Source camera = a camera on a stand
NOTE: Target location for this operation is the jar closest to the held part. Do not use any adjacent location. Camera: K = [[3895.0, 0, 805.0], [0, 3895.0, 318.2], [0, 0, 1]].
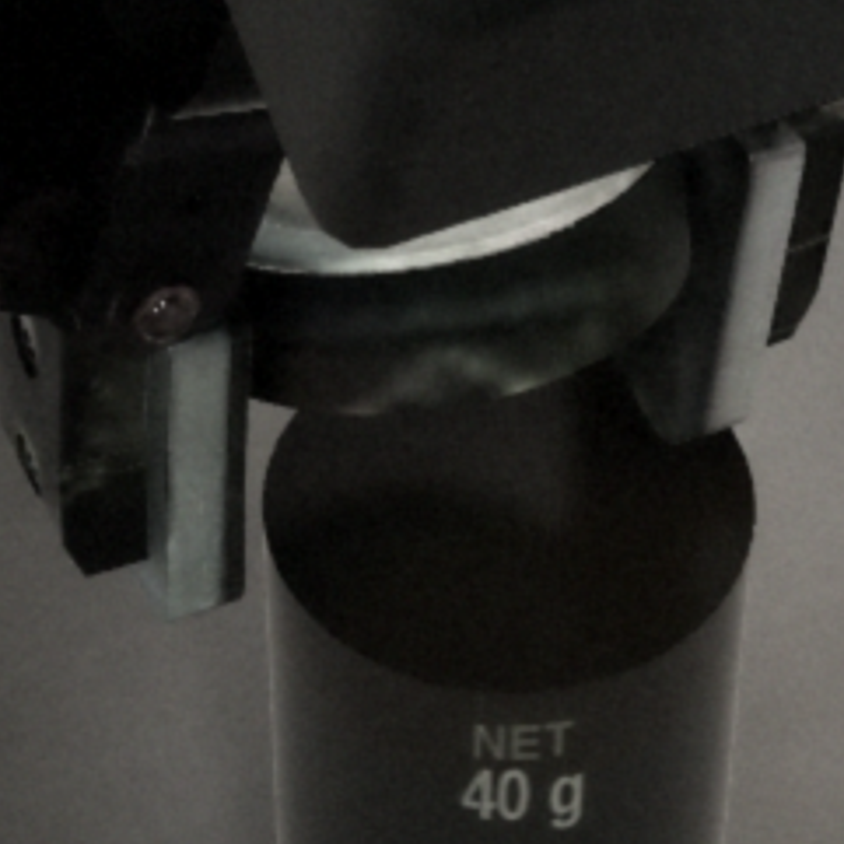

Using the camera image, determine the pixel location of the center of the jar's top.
(510, 498)
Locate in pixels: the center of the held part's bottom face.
(428, 276)
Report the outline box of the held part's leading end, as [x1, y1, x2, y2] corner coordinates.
[166, 152, 689, 414]
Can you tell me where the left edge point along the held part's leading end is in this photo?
(166, 305)
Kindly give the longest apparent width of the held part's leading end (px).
527
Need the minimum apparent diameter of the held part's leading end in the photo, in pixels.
251
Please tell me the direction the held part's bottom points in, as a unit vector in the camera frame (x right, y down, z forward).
[0.09, 0.86, 0.50]
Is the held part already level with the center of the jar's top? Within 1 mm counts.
no
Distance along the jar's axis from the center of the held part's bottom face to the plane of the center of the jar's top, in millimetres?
26 mm
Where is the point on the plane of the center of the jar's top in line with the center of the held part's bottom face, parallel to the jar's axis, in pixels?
(428, 496)
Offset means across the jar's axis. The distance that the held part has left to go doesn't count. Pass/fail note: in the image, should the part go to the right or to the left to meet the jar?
To the right
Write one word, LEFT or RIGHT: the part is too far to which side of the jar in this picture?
LEFT
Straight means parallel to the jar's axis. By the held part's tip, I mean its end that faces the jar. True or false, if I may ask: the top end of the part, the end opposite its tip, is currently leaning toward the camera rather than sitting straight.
False
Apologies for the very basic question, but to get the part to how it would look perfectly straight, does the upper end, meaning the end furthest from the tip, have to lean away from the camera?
No
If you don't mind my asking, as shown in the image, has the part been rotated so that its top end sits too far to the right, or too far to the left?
Its top end sits 8.2° too far to the left.
